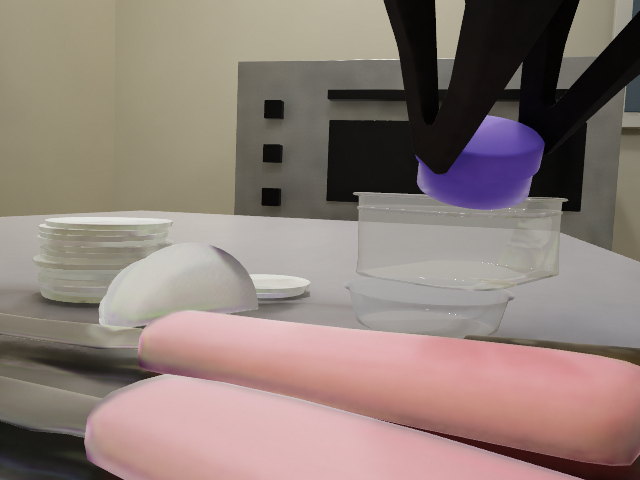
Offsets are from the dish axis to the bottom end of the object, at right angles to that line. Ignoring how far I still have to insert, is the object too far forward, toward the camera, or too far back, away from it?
It's too far forward.
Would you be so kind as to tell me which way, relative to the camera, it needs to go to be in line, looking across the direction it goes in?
Away from the camera
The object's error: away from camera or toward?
Toward the camera.
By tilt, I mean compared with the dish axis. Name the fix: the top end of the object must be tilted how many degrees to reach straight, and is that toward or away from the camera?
25 degrees away from the camera
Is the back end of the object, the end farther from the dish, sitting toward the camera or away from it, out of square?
Toward the camera
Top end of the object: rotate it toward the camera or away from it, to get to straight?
Away
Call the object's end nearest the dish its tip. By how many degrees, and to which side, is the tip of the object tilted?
5° to the left
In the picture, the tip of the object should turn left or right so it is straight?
right
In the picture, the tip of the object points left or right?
left
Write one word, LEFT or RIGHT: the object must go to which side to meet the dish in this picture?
LEFT
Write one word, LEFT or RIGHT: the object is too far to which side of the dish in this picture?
RIGHT
